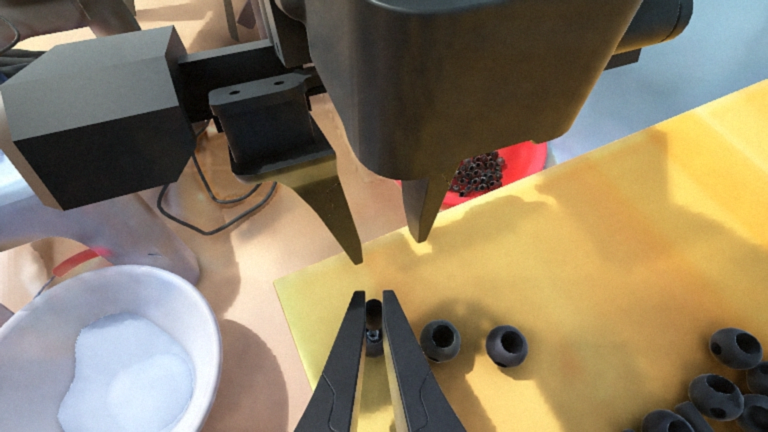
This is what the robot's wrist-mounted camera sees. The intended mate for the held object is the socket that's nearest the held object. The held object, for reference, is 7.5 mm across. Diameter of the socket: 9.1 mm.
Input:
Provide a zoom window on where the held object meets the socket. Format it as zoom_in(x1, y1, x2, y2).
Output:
zoom_in(340, 280, 440, 380)
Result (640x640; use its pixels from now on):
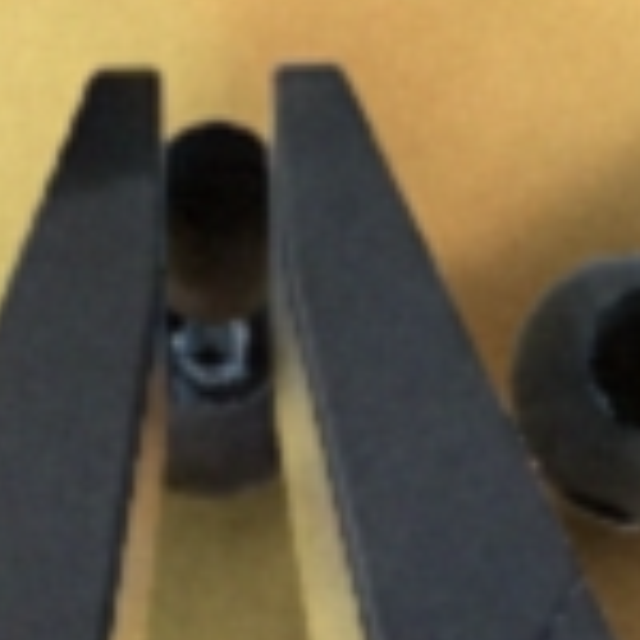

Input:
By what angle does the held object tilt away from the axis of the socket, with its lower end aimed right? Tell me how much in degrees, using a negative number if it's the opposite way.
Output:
1

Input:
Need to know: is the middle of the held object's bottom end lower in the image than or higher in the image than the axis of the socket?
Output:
higher

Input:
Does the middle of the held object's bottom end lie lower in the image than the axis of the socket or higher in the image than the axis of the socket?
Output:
higher

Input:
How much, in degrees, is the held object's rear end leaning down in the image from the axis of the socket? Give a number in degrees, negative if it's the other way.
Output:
-12

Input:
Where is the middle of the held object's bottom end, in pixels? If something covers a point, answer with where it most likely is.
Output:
x=215, y=273

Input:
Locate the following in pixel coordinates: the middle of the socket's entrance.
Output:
x=212, y=333

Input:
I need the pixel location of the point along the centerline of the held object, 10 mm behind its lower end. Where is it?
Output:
x=216, y=194

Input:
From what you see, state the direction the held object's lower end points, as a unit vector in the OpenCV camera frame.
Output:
[-0.02, 0.67, 0.74]

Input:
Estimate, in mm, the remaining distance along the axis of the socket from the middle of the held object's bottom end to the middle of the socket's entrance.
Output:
Can't tell exactly from nearly end-on: roughly 0 to 17 mm. A look from the side would help.

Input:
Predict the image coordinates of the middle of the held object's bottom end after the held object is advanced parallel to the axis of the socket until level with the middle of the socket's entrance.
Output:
x=213, y=305
